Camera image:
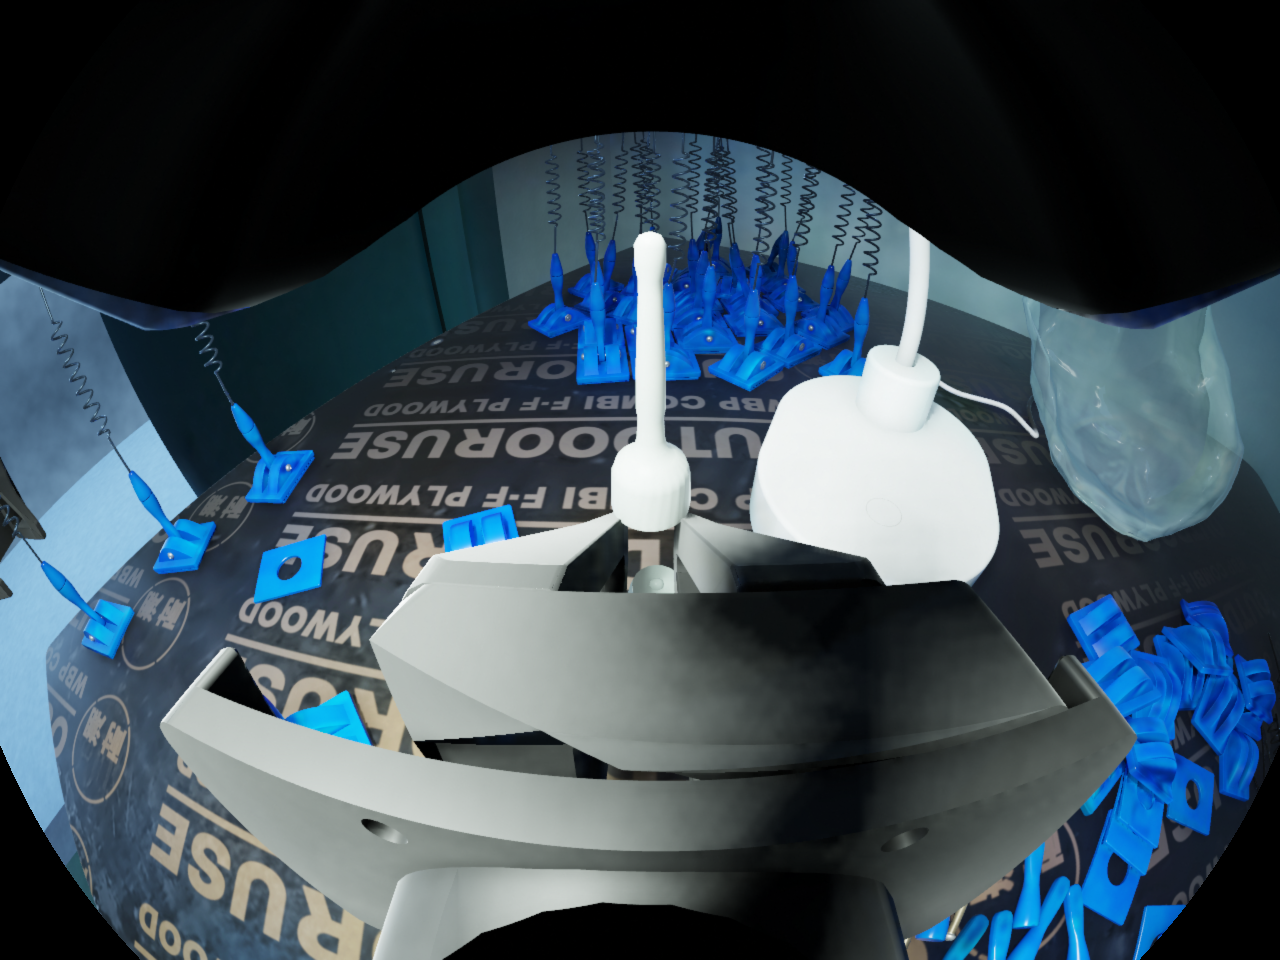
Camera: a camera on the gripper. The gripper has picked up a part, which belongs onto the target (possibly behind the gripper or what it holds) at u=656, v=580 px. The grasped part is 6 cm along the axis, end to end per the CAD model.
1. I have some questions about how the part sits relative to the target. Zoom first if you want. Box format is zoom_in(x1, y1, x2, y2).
zoom_in(520, 380, 790, 650)
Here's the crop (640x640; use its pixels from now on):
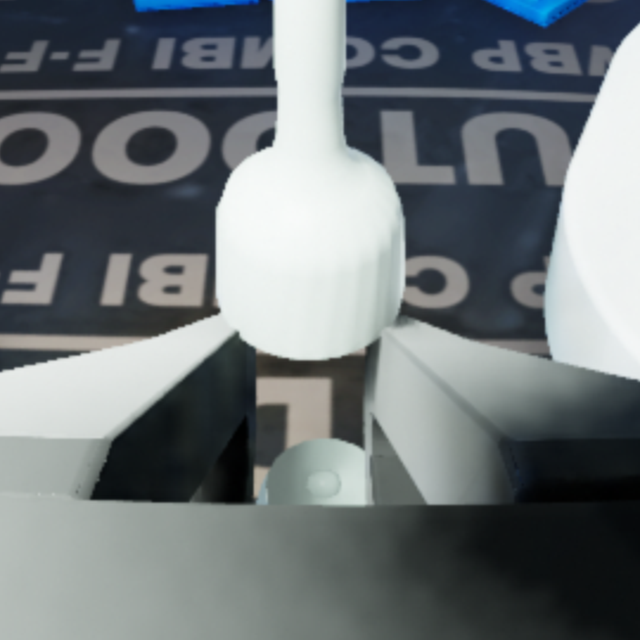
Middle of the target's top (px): [324, 476]
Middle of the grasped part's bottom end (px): [309, 291]
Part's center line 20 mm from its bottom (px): [309, 126]
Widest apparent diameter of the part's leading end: 187 px
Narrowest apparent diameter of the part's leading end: 133 px
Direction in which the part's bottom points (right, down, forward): [0.01, 0.74, 0.68]
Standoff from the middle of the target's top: 28 mm
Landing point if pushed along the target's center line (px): [309, 462]

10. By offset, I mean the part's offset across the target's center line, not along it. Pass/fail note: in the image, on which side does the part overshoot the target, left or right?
Left

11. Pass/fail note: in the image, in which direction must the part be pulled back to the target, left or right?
Right

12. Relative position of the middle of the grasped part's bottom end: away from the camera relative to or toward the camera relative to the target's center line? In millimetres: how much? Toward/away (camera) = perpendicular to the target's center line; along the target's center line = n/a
Away, 2 mm

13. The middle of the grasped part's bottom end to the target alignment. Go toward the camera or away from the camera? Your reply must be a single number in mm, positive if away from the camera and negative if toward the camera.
-2
